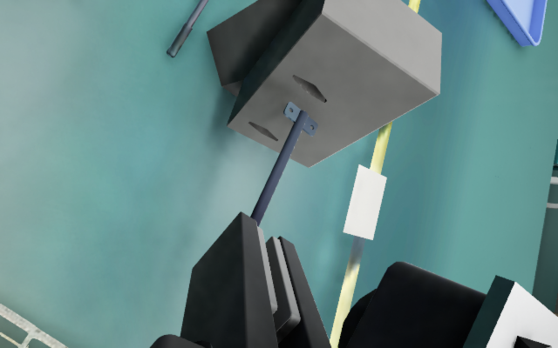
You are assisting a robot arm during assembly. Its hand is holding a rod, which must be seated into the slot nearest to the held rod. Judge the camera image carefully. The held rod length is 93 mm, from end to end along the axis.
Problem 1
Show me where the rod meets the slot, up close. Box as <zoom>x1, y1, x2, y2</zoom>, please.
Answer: <zoom>150, 10, 410, 270</zoom>
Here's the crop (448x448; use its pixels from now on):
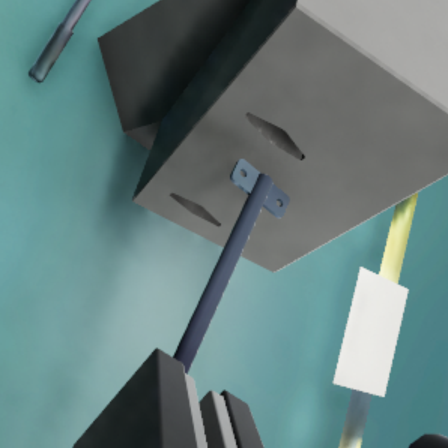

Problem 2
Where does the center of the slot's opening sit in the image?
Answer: (276, 136)

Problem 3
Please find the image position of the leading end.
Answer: (265, 178)

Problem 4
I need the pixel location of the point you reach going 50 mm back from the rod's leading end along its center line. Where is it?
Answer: (192, 339)

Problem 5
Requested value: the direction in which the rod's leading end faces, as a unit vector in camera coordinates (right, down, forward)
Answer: [0.37, -0.82, 0.44]

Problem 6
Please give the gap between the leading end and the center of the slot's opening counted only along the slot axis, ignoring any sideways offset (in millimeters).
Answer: 11.4 mm

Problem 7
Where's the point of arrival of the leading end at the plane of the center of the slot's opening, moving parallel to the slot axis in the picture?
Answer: (274, 145)

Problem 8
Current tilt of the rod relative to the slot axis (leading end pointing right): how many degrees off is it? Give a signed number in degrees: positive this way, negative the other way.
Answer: +8

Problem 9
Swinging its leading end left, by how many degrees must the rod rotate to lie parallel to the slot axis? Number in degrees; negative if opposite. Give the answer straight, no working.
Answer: +8

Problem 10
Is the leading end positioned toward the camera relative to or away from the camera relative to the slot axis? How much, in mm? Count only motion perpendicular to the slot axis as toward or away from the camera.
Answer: Away, 3.9 mm

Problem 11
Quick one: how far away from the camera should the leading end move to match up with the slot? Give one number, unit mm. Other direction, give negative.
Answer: -3.9
